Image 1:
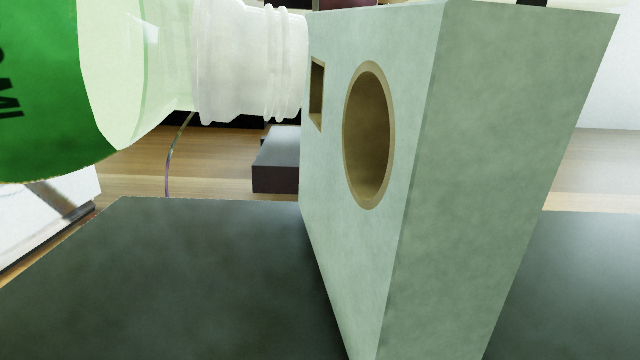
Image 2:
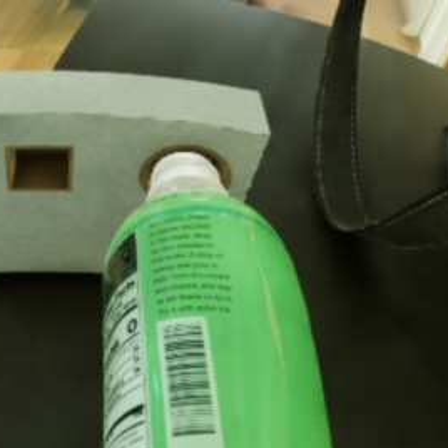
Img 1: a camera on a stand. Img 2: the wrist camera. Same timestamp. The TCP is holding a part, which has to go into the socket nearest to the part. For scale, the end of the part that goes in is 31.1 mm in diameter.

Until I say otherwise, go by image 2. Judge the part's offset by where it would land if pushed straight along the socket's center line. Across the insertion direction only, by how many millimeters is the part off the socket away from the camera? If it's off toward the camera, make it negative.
-17.7 mm
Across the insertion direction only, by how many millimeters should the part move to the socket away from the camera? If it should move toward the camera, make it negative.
+17.7 mm
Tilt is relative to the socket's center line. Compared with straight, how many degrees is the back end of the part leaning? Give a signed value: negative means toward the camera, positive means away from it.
-5°
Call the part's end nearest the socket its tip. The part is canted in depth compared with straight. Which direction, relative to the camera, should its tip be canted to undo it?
Toward the camera
